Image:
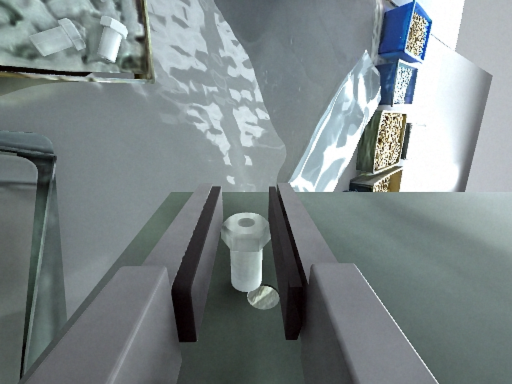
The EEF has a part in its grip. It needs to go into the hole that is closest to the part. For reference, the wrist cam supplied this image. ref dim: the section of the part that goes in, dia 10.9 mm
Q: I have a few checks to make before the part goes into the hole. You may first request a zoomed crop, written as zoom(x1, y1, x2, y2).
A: zoom(170, 190, 320, 340)
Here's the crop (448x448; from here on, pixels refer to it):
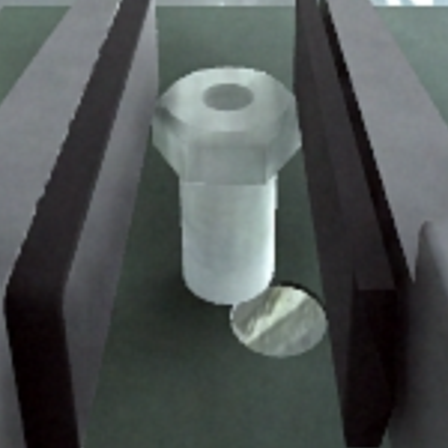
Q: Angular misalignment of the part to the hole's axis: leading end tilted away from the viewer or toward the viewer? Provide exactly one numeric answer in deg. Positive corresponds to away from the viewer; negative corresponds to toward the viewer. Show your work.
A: Leading end at (228, 273)
20 mm back along its center line: (227, 135)
If it were straight, that would be at (226, 135)
The difference has a component of 0.1 px toward the viewer
At about 5.06 px/mm, that's 0.1 / 5.06 = 0.0 mm
Its rear end leans asin(0.0 / 20) = 0° that way
So: 0
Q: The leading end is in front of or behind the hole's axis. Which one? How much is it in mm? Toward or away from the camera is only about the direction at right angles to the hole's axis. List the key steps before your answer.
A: Leading end at (228, 273), hole at (279, 316)
Gap along the axis ≈ 1.9 mm
Pushed straight in, it lands at (228, 285)
Its miss has a component of 31.6 px away from the viewer
Scale that way ≈ 6.41 px/mm
Offset = 31.6 / 6.41 = 4.9 mm
So: Behind, 4.9 mm
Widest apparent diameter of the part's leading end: 90 px
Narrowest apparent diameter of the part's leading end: 66 px
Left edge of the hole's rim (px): (230, 316)
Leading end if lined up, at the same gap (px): (279, 304)
